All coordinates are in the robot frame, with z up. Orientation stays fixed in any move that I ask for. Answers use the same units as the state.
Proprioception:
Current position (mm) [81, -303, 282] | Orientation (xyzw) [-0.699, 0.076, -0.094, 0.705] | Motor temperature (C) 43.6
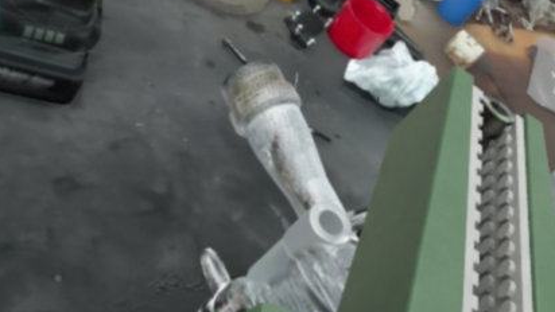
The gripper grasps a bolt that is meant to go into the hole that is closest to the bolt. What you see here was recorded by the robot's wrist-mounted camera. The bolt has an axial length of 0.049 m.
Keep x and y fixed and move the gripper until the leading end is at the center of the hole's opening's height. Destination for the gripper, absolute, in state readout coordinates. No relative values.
[81, -303, 280]
